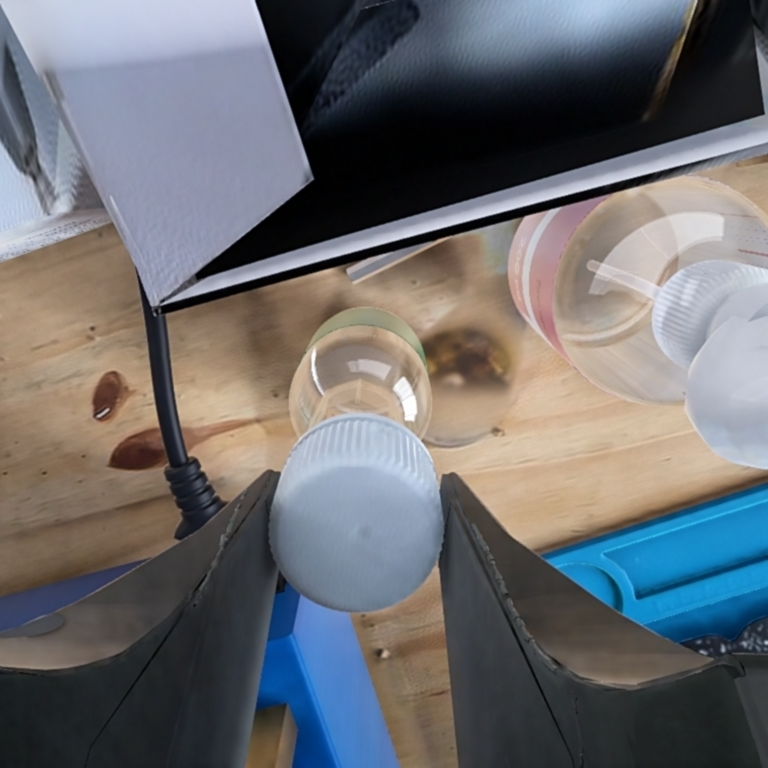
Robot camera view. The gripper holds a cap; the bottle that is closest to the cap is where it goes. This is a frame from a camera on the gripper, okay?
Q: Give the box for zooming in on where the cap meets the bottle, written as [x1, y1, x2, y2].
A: [200, 310, 490, 600]
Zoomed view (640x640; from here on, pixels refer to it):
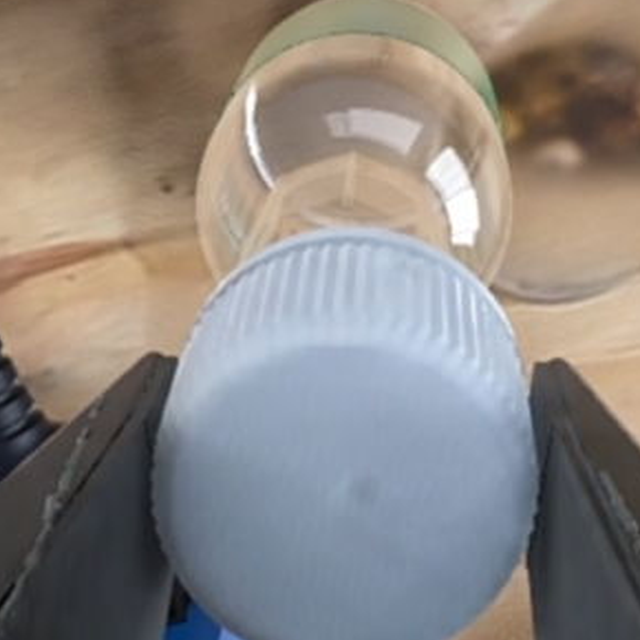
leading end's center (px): [352, 388]
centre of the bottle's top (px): [340, 305]
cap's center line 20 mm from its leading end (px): [344, 486]
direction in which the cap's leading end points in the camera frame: [0.00, -0.26, 0.96]
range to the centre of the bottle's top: 19.2 cm
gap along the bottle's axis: 38.6 mm
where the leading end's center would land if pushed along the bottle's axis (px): [362, 258]
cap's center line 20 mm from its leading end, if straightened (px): [344, 485]

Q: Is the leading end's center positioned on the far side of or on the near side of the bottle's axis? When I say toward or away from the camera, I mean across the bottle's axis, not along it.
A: near side
